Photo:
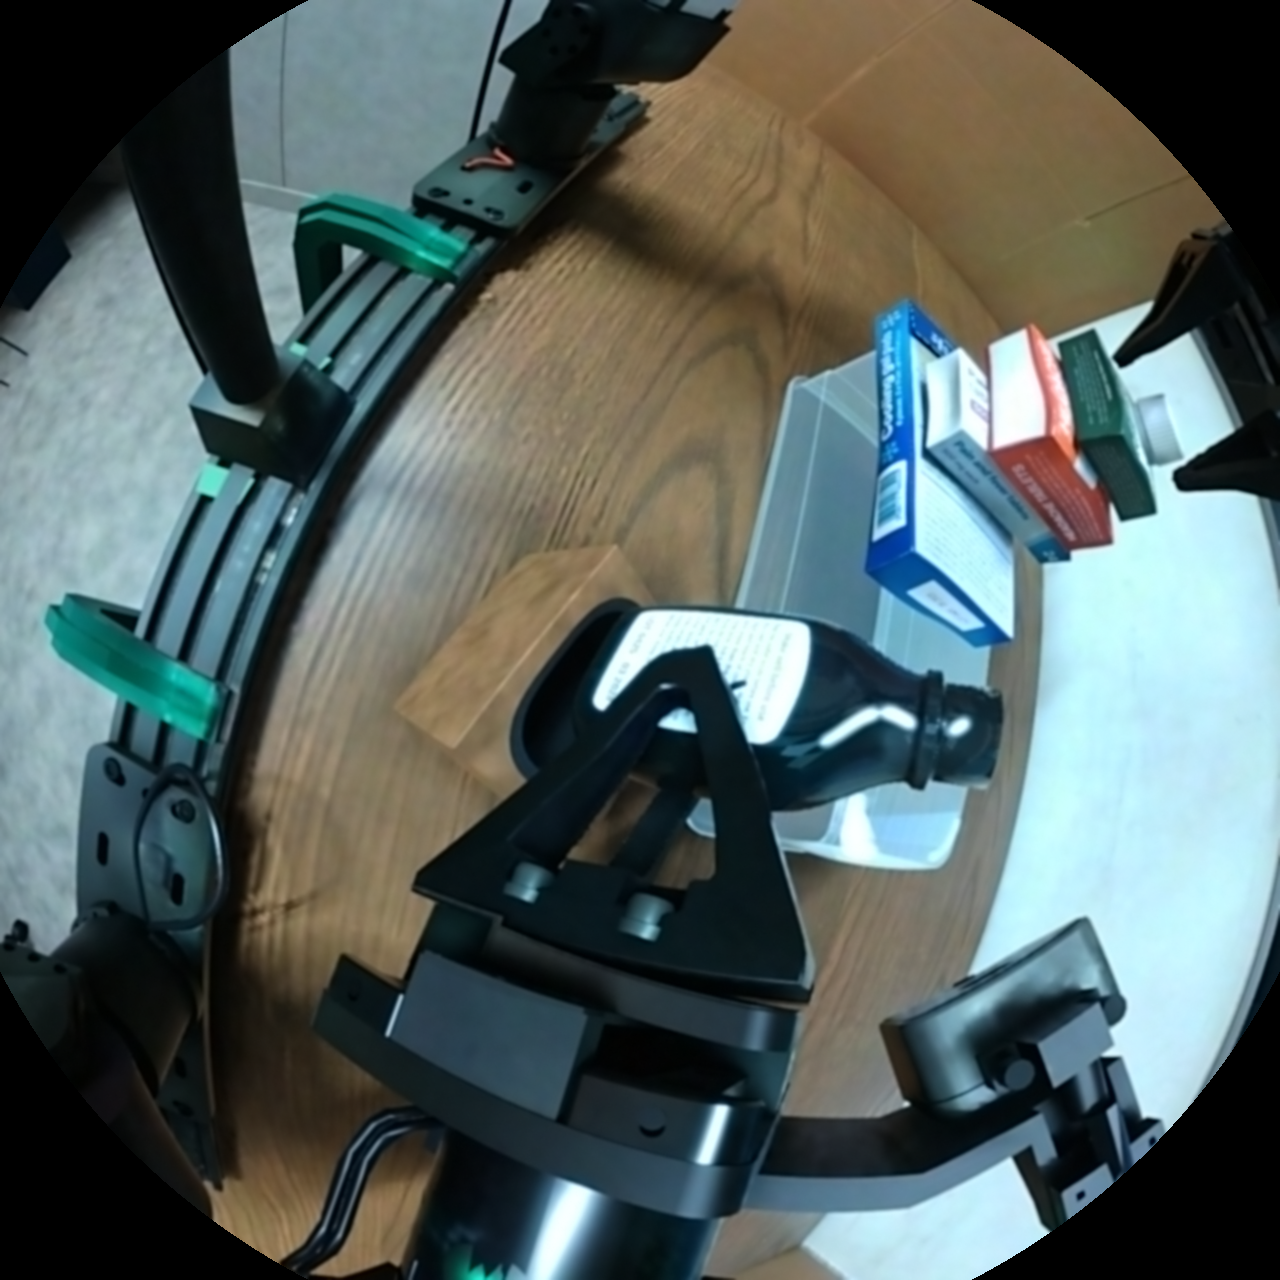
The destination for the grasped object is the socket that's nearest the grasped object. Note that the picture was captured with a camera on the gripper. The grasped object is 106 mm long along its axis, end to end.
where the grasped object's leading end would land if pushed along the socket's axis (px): [601, 678]

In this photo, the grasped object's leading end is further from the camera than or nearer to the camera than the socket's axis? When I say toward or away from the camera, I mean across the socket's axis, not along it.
further

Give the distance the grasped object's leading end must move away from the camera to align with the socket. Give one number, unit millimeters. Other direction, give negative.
-1.7
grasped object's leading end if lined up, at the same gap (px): [606, 697]
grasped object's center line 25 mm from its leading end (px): [688, 694]
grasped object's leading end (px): [614, 681]
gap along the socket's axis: 6.1 mm
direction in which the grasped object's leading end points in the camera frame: [-0.85, -0.10, 0.51]
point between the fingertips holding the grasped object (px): [707, 700]
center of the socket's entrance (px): [593, 694]

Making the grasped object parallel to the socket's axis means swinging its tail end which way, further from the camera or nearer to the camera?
nearer
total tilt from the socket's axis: 15 deg
